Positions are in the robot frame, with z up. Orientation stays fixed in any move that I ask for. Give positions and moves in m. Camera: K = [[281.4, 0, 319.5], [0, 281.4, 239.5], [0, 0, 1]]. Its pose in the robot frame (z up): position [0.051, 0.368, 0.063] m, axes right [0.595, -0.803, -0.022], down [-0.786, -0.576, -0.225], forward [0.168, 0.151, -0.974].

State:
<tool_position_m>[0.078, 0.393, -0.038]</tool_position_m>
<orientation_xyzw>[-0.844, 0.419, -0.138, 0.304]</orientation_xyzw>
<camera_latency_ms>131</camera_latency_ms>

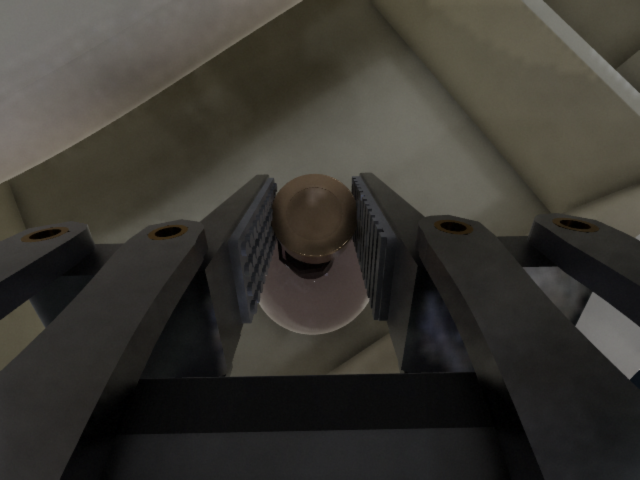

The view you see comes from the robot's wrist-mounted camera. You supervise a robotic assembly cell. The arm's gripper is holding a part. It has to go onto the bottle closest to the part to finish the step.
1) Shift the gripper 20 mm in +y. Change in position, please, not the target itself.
[0.000, 0.020, 0.000]
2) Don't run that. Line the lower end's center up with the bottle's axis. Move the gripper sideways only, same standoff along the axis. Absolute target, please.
[0.071, 0.392, -0.038]
